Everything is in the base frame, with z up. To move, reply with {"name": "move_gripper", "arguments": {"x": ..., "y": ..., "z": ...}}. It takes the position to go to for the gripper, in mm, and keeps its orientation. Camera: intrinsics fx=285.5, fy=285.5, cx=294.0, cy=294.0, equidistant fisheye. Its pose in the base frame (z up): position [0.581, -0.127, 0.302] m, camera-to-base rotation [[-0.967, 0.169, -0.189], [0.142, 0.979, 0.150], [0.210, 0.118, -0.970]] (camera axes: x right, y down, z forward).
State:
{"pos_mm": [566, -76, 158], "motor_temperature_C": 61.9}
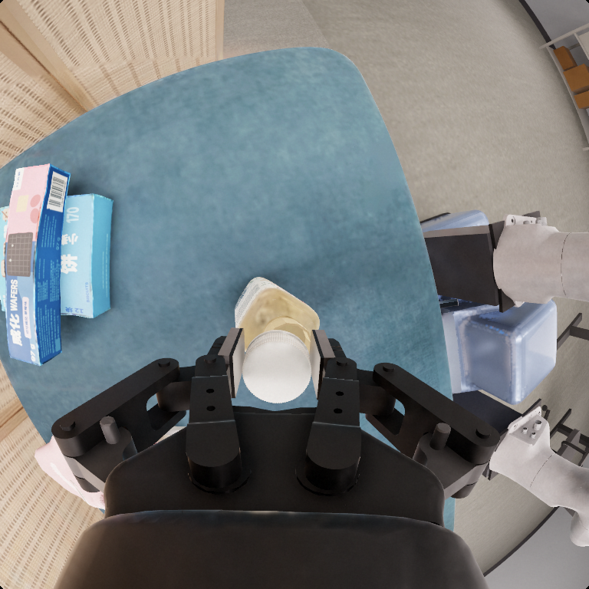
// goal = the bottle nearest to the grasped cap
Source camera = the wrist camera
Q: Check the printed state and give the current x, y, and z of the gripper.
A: [566, -76, 158]

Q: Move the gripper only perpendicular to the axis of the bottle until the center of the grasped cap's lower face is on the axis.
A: {"name": "move_gripper", "arguments": {"x": 554, "y": -75, "z": 158}}
